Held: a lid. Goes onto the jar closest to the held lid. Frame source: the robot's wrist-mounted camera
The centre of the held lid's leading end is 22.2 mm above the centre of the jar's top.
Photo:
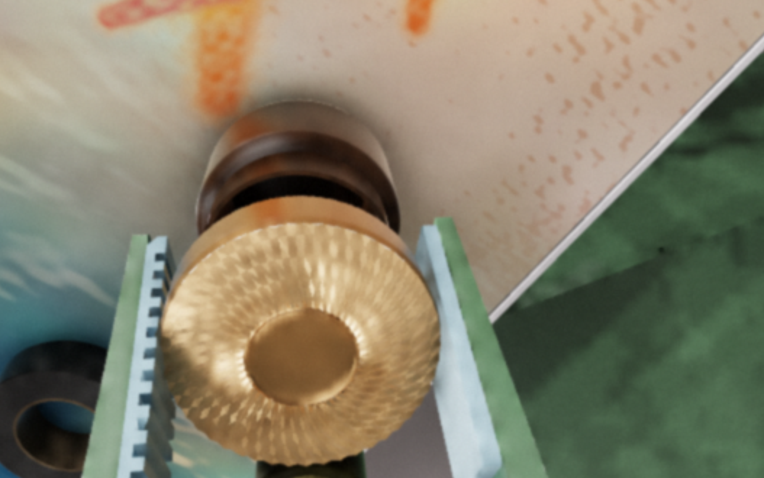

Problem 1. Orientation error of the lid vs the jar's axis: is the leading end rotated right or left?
left

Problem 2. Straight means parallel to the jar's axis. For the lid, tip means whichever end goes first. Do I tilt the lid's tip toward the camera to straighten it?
Yes.

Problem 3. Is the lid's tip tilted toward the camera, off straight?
No.
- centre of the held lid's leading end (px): (297, 316)
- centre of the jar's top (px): (297, 255)
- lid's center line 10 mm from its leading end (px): (300, 346)
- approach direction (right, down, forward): [0.04, -0.39, 0.92]
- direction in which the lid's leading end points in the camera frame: [-0.02, -0.27, 0.96]
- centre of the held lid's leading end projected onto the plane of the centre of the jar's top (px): (298, 254)
